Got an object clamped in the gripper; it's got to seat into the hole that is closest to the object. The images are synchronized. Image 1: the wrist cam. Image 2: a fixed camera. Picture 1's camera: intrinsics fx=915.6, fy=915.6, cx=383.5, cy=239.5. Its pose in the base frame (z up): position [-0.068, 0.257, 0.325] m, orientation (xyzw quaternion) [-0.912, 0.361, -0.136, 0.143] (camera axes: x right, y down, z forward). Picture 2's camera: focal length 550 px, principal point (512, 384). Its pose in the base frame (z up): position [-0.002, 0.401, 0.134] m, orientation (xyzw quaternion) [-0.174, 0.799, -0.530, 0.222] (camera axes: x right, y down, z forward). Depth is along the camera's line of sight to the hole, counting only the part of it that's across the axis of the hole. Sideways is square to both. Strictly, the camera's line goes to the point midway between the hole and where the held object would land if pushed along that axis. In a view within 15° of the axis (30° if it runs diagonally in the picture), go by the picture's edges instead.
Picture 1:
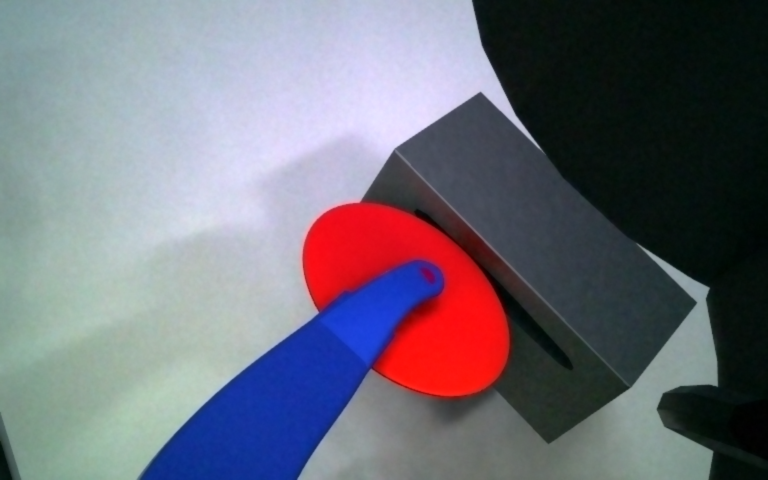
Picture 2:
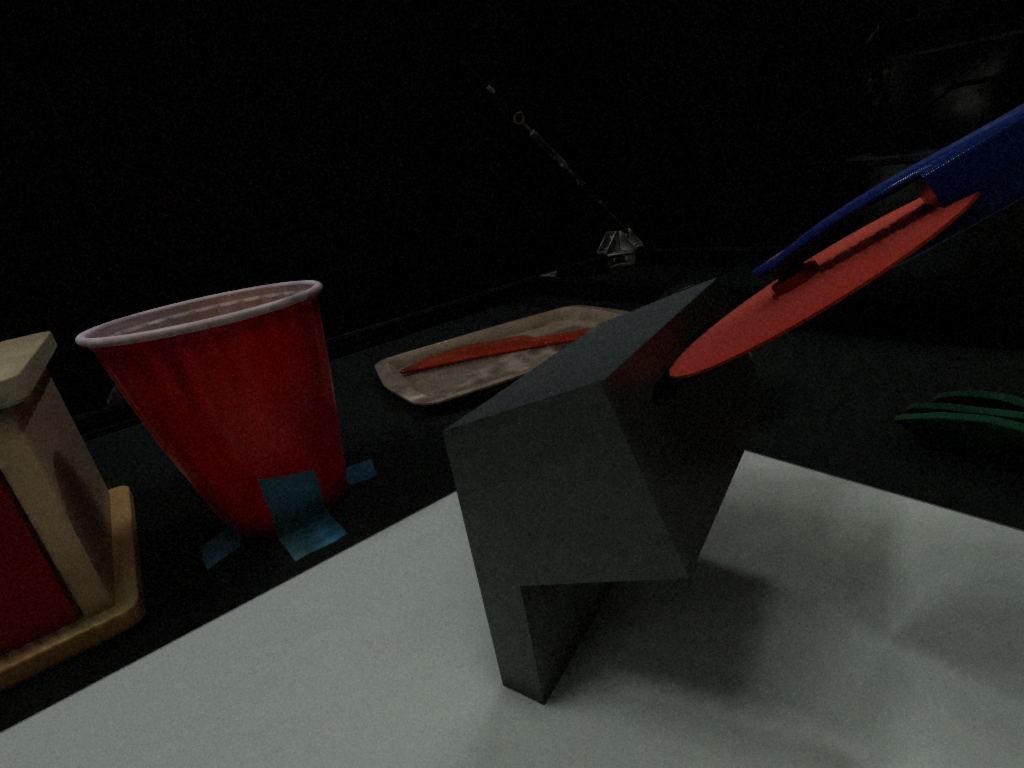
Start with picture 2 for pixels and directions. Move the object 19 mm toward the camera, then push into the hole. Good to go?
No. That move goes the wrong way. Tilt the object's back end 14 degrees down in the image and 8 degrees toward the camera, pivoting on its leading end. Shift the object 19 mm away from the camera. Then slide it straight in.
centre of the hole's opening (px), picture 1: (492, 288)
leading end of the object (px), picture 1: (448, 237)
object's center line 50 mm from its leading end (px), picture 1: (380, 337)
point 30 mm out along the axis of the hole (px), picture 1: (430, 345)
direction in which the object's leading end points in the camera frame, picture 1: [0.38, -0.47, 0.80]
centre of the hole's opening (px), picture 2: (693, 354)
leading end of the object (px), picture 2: (670, 368)
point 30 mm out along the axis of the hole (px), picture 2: (823, 313)
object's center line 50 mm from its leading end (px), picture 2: (907, 223)
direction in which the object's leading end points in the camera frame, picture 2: [-0.72, 0.51, 0.47]
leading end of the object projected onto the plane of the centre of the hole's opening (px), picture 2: (666, 369)
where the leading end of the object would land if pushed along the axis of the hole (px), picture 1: (450, 236)
